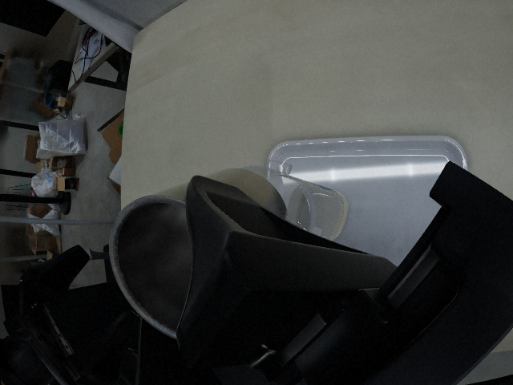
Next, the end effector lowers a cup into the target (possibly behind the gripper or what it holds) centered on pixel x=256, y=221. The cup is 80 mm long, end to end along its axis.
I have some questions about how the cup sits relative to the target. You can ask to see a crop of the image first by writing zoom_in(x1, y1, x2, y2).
zoom_in(90, 80, 390, 380)
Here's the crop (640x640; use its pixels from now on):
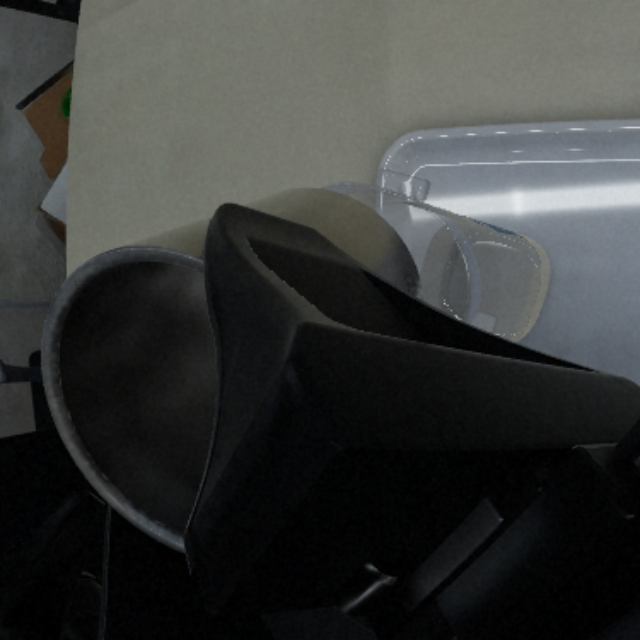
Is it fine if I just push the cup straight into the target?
No. Tilt the cup's rear end 16° toward the top of the picture and 12° away from the viewer, pivoting on its leading end. Shift the cup 2.1 mm toward the bottom of the picture and 4.5 mm toward the viewer. Then guide it straight in.
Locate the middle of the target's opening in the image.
(355, 301)
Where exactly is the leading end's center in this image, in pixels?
(312, 300)
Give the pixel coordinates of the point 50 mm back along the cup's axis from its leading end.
(240, 365)
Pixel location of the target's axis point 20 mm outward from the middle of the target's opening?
(322, 305)
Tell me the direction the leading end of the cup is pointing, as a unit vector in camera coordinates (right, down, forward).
[0.27, -0.21, 0.94]
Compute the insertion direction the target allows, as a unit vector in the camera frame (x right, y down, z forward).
[0.50, 0.03, 0.87]
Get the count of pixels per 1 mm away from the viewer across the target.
2.6
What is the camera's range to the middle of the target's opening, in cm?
18.9 cm
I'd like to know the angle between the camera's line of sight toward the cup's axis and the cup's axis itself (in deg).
27°
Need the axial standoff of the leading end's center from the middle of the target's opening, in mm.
18.6 mm
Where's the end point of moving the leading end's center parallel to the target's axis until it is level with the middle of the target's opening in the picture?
(343, 296)
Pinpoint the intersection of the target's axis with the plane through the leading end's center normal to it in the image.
(324, 305)
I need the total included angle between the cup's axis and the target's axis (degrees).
20°
